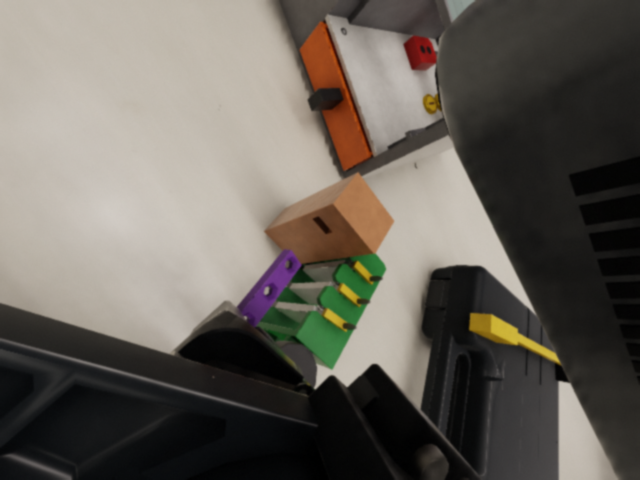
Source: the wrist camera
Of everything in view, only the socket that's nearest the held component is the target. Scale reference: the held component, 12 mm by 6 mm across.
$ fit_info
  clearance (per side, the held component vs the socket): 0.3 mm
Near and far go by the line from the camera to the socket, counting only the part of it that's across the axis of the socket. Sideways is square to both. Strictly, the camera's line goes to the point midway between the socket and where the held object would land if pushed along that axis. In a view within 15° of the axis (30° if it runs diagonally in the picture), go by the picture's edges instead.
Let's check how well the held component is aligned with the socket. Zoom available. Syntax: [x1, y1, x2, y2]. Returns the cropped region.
[240, 200, 370, 330]
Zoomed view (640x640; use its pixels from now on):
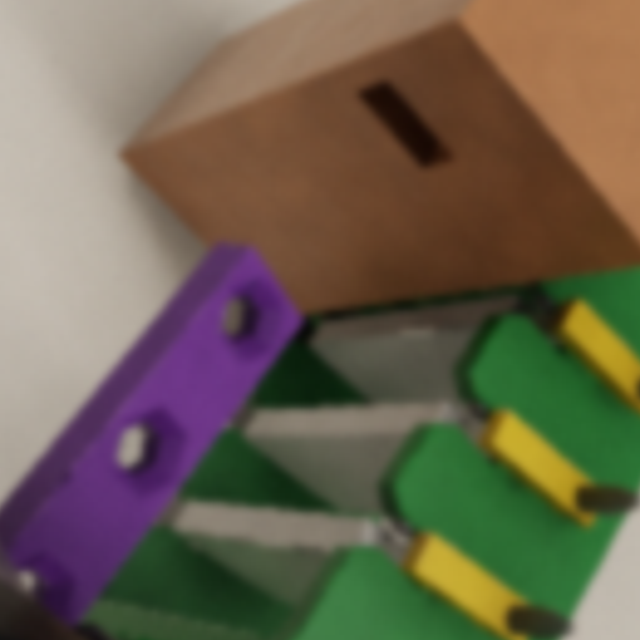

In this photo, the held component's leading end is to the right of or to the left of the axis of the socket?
left

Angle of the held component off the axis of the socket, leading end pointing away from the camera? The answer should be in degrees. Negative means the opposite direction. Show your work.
If it were straight, the held component would be seen about 66° from end-on
It's seen about 65° from end-on
Its tail end leans 66 - 65 = 1° nearer to the camera, so its leading end points further from the camera
=> +1

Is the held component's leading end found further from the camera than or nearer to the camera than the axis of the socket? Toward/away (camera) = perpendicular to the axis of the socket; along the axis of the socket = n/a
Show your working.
Leading end at [261, 280], socket at [405, 125]
Gap along the axis ≈ 25.0 mm
Pushed straight in, it lands at [380, 129]
Its miss has a component of 18.1 px further from the camera
Scale that way ≈ 4.5 px/mm
Offset = 18.1 / 4.5 = 4.0 mm
=> further

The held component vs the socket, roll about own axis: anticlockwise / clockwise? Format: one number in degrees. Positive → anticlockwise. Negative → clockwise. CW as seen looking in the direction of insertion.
-17

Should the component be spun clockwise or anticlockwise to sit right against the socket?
anticlockwise
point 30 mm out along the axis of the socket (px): [259, 314]
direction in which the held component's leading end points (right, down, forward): [0.51, -0.69, 0.51]
